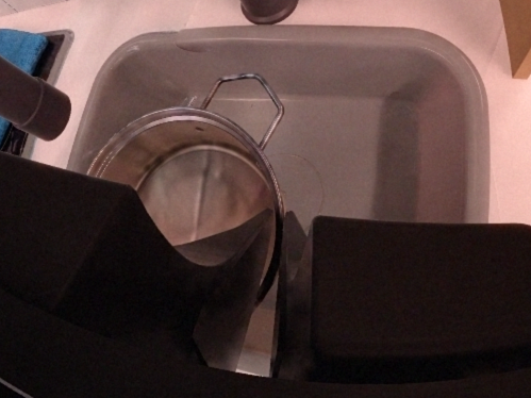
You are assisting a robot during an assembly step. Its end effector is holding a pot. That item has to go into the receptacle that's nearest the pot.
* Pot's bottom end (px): (198, 230)
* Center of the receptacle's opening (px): (230, 180)
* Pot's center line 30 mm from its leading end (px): (163, 224)
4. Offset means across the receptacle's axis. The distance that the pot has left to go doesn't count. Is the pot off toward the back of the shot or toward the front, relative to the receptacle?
Toward the back
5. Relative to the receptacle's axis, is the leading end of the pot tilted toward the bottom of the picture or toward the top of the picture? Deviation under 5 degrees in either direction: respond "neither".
neither
